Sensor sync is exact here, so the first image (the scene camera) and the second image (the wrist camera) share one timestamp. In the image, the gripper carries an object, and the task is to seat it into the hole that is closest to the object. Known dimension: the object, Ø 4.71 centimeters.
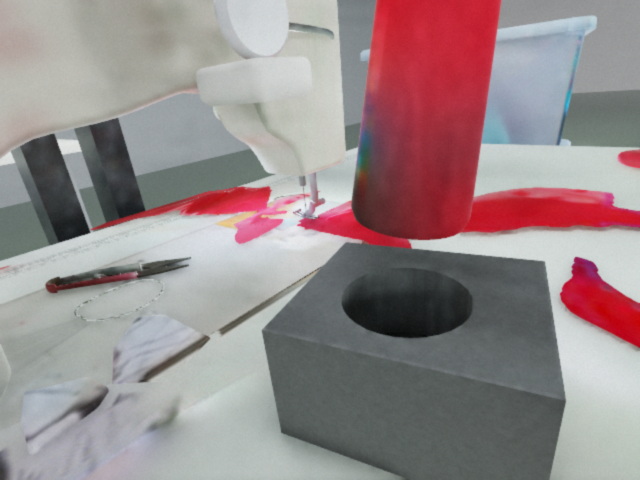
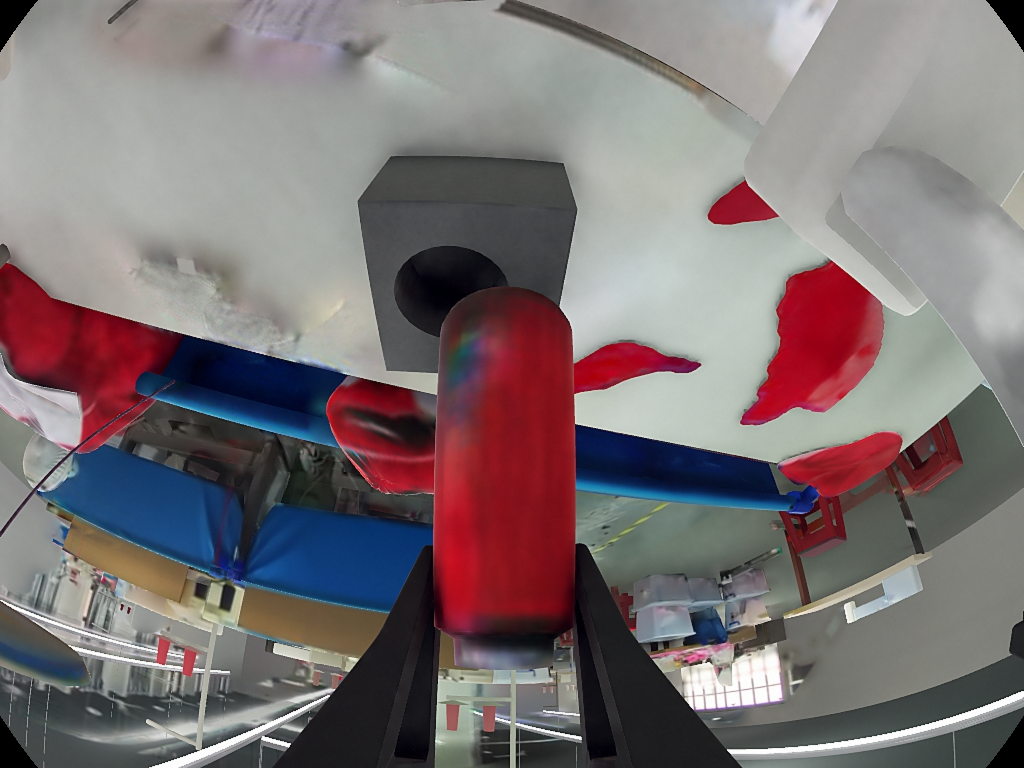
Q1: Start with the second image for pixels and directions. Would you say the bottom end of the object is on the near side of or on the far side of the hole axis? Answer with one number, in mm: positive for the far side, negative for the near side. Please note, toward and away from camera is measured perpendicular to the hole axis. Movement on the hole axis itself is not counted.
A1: -5.5
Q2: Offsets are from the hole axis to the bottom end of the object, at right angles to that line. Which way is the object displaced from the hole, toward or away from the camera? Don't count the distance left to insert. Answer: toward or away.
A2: toward
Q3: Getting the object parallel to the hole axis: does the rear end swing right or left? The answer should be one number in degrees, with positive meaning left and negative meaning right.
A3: +1
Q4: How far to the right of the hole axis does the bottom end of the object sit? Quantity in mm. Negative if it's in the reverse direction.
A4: +22.5
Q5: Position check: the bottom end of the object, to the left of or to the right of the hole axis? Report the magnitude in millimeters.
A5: 22.5 mm right
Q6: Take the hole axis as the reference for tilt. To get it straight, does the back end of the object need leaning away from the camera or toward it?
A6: Toward the camera
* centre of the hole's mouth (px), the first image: [405, 297]
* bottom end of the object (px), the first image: [407, 217]
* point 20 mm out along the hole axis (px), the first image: [404, 249]
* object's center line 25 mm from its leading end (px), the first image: [415, 156]
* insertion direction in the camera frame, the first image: [0.10, 0.92, 0.38]
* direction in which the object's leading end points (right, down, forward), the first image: [-0.02, 0.90, 0.43]
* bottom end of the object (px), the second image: [506, 330]
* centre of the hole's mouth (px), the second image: [451, 296]
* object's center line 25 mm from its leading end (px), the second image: [505, 388]
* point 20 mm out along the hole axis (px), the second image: [445, 328]
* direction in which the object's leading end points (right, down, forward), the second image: [0.00, -0.83, 0.55]
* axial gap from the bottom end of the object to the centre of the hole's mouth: 24.2 mm
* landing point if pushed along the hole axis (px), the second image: [507, 291]
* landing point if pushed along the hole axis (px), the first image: [408, 269]
